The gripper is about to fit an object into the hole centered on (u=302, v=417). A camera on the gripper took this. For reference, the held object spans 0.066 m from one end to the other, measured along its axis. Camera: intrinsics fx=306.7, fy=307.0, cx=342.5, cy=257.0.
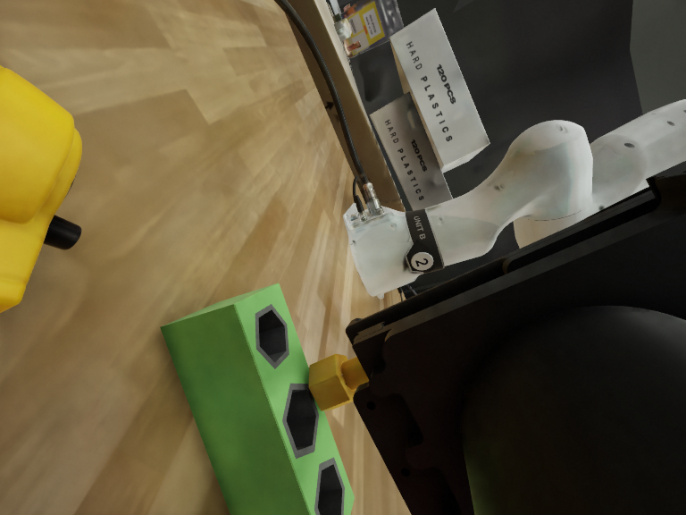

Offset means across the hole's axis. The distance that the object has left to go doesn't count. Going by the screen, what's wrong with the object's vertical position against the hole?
It's high

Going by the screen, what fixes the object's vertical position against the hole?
Bring it lower

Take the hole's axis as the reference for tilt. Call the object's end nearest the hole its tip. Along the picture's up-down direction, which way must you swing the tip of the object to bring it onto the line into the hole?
Upward

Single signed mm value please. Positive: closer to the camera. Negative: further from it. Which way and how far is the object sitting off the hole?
-17.4

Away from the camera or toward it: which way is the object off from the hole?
away

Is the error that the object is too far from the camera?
Yes
